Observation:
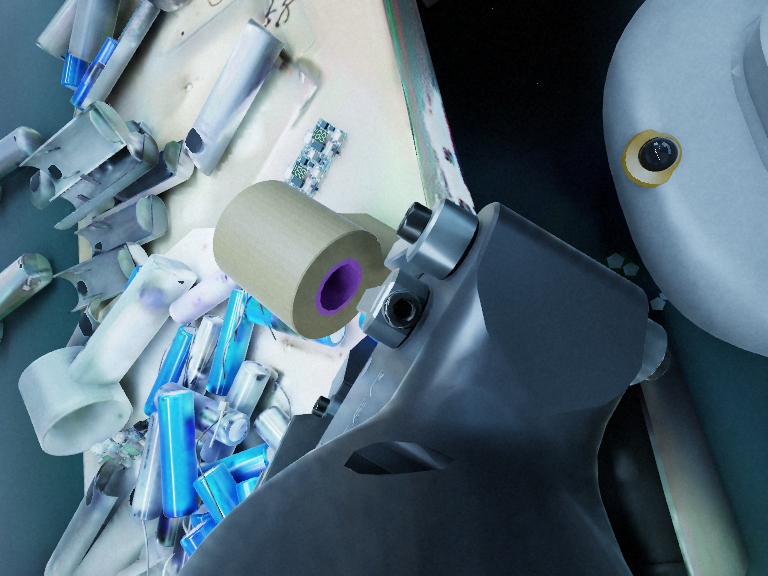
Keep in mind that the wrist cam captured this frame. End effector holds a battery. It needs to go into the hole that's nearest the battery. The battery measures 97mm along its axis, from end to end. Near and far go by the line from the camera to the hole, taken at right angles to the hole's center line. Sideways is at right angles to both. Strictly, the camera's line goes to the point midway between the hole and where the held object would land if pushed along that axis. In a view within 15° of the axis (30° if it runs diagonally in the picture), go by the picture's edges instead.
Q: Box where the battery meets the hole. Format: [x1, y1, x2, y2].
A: [310, 240, 420, 350]
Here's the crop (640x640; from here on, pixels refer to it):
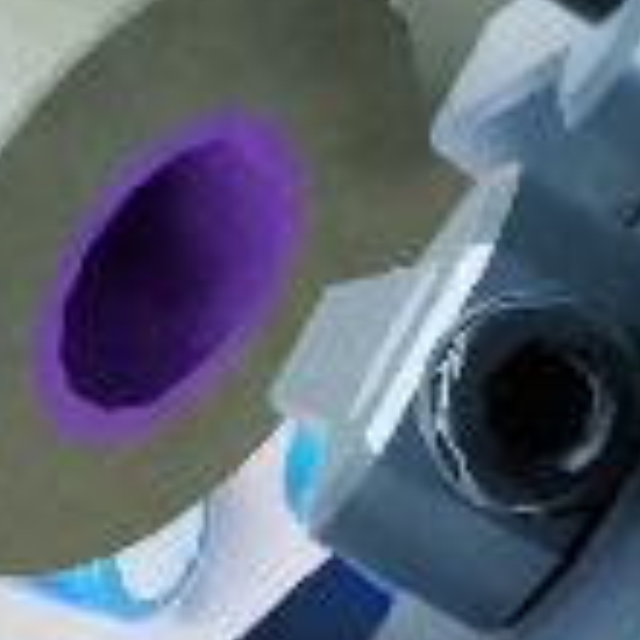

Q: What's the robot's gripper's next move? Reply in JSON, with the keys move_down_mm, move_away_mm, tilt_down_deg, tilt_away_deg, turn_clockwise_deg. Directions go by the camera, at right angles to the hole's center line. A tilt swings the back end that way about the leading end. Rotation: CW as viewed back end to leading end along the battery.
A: {"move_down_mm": 0.3, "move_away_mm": -2.7, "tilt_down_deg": -2, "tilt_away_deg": -4, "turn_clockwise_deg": 0}

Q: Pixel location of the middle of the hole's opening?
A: (178, 275)

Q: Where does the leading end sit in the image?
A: (368, 404)

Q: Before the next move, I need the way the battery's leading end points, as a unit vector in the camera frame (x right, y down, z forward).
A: [-0.74, -0.53, 0.42]

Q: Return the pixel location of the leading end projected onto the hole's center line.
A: (349, 396)

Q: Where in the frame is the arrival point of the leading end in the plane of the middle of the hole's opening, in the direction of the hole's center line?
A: (198, 284)

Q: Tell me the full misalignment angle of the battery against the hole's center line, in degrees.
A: 4.0
